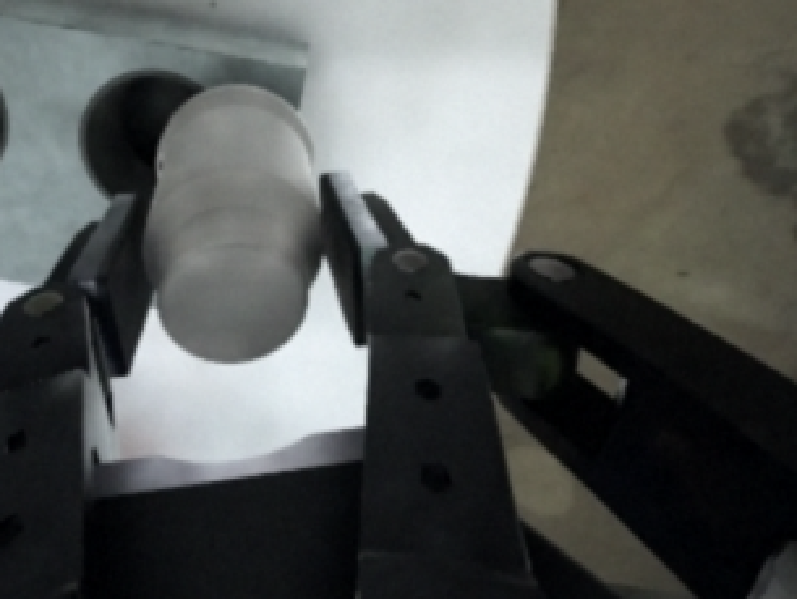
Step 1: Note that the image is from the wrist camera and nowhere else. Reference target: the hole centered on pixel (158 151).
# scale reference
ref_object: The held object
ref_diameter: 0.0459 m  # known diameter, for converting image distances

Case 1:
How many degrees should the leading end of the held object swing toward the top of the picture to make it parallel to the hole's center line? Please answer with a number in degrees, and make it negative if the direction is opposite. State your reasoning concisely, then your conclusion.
Leading end at (236,159)
50 mm back along its center line: (238,246)
If it were straight, that would be at (200,245)
The difference has a component of 1.4 px toward the bottom of the picture
At about 4.17 px/mm, that's 1.4 / 4.17 = 0.3 mm
Its back end leans asin(0.3 / 50) = 0° that way
Answer: 0

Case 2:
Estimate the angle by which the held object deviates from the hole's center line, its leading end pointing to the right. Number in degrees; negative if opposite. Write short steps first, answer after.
Leading end at (236,159)
50 mm back along its center line: (238,246)
If it were straight, that would be at (200,245)
The difference has a component of 37.7 px to the right
At about 4.74 px/mm, that's 37.7 / 4.74 = 8.0 mm
Its back end leans asin(8.0 / 50) = 9° that way, so its leading end points to the left
Answer: -9

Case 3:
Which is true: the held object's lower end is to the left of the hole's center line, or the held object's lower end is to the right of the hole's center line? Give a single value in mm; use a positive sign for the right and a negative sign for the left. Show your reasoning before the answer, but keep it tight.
Leading end at (236,159), hole at (158,151)
Gap along the axis ≈ 5.3 mm
Pushed straight in, it lands at (239,152)
Its miss has a component of 81.3 px to the right
Scale that way ≈ 3.18 px/mm
Offset = 81.3 / 3.18 = 25.6 mm
Answer: 25.6

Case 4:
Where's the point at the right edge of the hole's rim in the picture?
(232,153)

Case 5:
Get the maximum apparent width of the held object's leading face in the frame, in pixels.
153

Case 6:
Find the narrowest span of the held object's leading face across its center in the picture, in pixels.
143

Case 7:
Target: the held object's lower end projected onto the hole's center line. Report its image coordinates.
(153,157)
